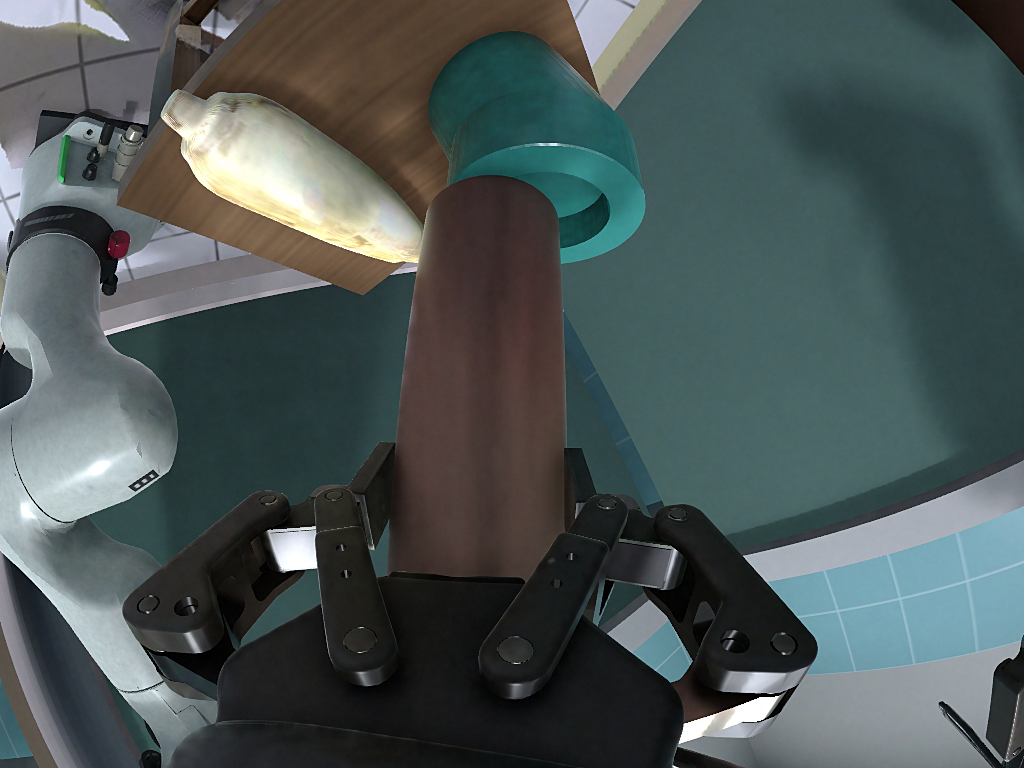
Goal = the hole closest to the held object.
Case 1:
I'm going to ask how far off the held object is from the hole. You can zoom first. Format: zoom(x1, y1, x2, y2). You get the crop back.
zoom(260, 50, 790, 580)
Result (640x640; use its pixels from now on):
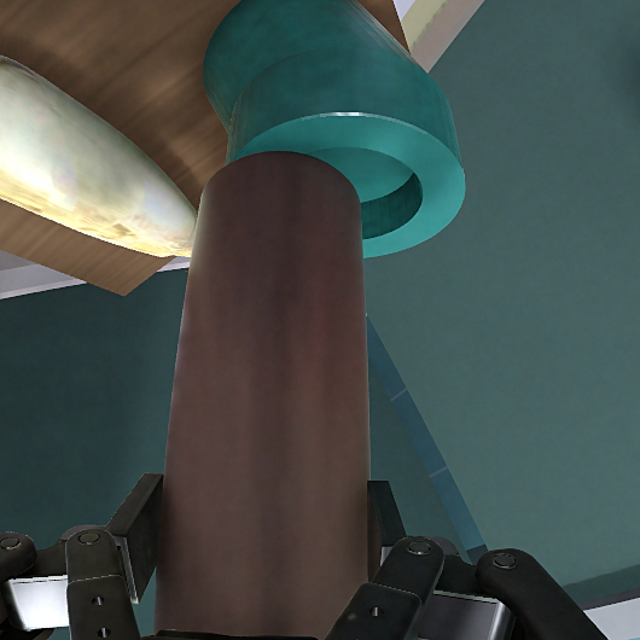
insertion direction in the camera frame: [0.01, -0.96, 0.27]
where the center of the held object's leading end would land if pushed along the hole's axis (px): [281, 195]
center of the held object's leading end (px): [280, 205]

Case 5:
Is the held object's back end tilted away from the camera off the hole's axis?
no

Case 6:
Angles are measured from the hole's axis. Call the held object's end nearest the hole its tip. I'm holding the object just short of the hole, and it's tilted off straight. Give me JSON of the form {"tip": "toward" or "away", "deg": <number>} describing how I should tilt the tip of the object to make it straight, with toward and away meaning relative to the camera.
{"tip": "toward", "deg": 6}
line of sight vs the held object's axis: 48°
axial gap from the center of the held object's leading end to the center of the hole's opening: 4.9 mm
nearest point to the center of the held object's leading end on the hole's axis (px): [344, 208]
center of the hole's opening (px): [344, 199]

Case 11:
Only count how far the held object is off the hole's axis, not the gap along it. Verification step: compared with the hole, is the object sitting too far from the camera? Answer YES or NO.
NO

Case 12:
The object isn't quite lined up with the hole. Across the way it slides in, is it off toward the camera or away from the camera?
toward
